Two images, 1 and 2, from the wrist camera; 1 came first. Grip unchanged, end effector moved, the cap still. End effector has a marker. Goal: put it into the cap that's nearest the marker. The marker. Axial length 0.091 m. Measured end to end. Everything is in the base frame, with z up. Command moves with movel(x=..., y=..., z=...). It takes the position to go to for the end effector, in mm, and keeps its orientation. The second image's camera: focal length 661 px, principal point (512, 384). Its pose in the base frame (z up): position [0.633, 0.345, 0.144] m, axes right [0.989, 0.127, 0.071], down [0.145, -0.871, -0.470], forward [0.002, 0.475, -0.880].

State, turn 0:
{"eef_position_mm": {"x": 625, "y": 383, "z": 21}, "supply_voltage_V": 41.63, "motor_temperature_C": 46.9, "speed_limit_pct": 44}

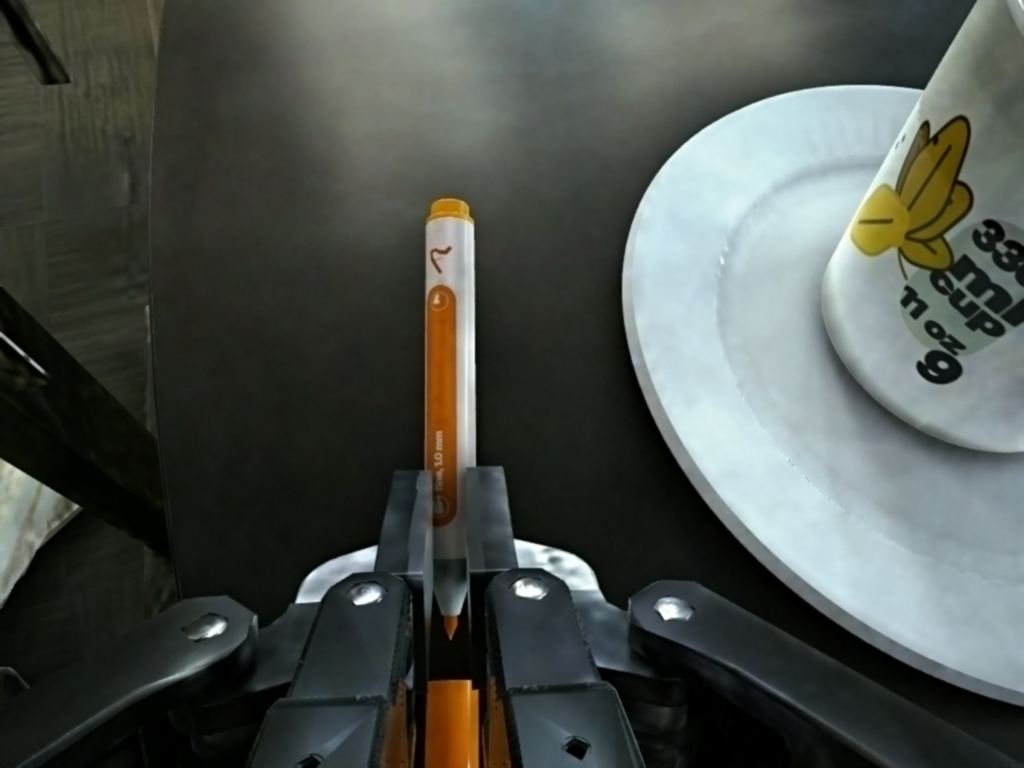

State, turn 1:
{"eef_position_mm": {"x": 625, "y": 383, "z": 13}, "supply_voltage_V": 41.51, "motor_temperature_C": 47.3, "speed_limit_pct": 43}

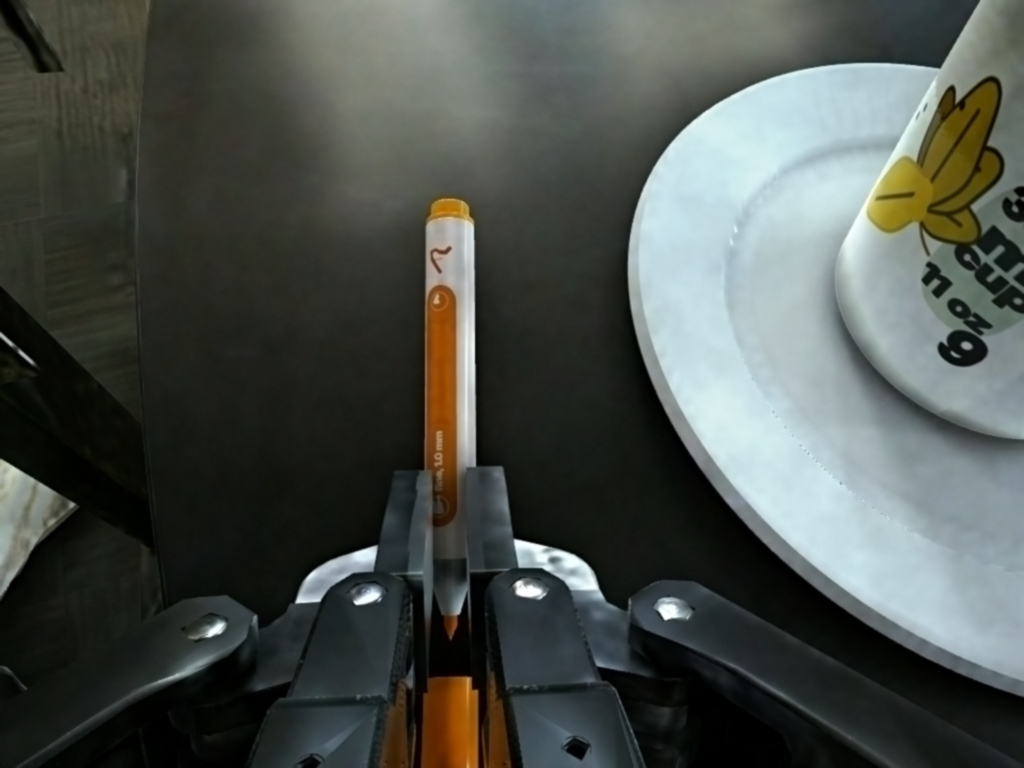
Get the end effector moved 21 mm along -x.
movel(x=604, y=383, z=13)
